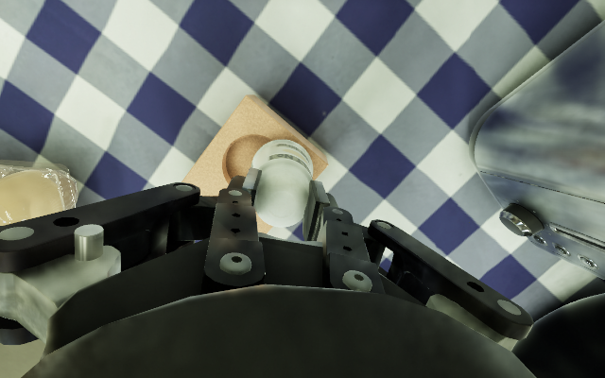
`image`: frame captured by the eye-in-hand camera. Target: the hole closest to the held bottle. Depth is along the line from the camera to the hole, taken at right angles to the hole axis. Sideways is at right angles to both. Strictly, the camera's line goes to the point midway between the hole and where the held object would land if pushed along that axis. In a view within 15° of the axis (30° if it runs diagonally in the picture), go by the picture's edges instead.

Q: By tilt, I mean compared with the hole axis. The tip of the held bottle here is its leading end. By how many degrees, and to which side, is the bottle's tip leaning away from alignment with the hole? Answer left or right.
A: 4 degrees, left

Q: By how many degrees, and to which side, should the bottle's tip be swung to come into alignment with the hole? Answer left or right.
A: 4 degrees, right

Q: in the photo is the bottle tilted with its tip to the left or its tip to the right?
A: left

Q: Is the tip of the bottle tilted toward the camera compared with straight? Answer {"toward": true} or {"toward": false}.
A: {"toward": false}

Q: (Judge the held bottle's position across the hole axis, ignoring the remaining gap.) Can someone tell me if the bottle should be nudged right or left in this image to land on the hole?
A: It should be nudged left.

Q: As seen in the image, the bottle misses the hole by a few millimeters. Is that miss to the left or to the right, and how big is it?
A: To the right, 18.3 mm

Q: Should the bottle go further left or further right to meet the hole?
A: left
